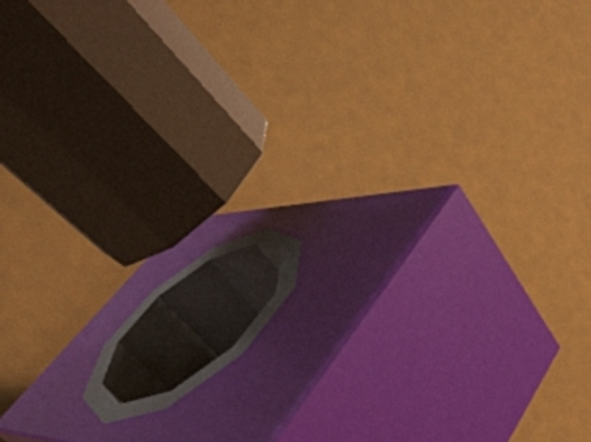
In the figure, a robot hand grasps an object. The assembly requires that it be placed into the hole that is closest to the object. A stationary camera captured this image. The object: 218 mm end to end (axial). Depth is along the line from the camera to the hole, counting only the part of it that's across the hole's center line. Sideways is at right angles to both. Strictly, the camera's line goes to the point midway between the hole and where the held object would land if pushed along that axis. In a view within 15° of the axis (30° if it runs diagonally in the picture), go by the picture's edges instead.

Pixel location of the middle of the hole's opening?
x=192, y=318
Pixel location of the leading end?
x=188, y=189
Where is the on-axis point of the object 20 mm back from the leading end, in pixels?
x=95, y=97
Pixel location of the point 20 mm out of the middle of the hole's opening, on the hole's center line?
x=107, y=231
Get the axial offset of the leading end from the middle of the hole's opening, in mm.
14.9
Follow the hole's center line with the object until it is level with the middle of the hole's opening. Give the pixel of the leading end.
x=243, y=254
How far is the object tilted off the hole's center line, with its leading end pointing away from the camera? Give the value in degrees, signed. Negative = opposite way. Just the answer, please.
1
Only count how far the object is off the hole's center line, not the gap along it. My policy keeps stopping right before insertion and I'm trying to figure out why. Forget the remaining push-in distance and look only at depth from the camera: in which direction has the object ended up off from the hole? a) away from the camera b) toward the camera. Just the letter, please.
a
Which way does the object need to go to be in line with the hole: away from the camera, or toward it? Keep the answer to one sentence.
It needs to go toward the camera.
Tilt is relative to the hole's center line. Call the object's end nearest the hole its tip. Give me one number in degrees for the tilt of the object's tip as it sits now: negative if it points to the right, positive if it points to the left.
-4°
